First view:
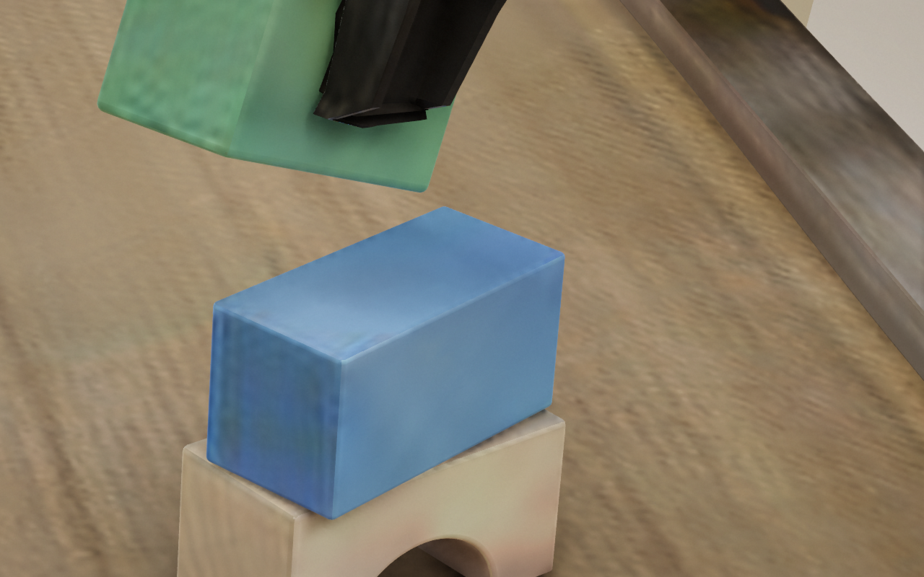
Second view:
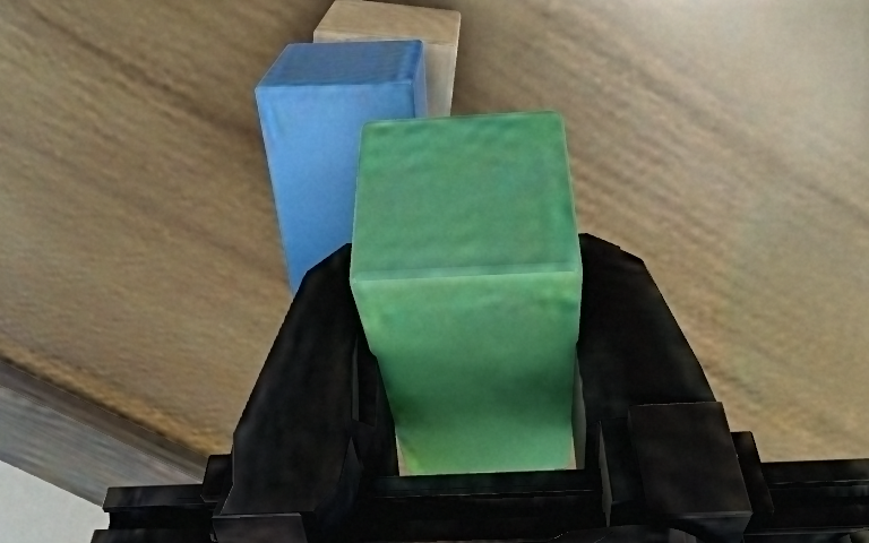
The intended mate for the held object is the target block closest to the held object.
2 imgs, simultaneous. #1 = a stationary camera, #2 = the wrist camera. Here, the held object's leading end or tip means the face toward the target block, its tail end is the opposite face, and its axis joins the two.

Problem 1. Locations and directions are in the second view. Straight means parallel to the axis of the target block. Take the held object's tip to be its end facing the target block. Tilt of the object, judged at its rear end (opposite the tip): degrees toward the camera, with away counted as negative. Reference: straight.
-22°
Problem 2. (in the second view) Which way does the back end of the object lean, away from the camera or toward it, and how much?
Away from the camera, 22 degrees.
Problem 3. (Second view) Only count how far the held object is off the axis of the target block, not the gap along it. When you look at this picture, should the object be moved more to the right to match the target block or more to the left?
left
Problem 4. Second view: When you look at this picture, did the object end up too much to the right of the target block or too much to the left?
right
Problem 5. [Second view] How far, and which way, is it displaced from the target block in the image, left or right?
22 mm right
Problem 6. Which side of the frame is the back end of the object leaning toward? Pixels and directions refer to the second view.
Right
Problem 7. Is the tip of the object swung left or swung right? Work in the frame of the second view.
It's swung left.
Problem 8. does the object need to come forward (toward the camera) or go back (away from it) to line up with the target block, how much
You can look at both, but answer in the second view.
back, 11 mm
